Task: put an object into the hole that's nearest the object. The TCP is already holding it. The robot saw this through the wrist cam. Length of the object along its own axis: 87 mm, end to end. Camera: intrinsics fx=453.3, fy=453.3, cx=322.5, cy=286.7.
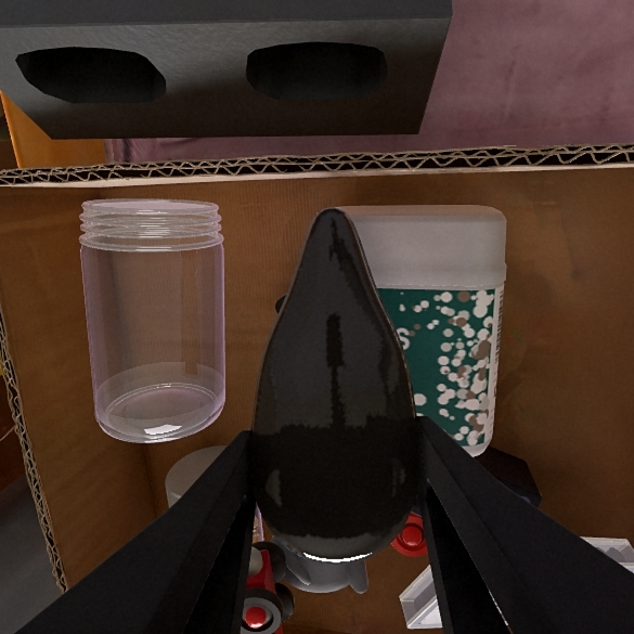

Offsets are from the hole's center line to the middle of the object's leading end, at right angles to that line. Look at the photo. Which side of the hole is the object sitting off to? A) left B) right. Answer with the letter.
B

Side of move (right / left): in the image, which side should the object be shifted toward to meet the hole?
Left

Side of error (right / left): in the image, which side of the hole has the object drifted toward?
Right

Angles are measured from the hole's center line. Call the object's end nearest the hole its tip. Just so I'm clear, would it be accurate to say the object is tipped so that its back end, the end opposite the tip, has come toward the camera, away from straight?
No

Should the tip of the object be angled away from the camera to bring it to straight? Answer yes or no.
yes

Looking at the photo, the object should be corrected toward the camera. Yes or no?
No
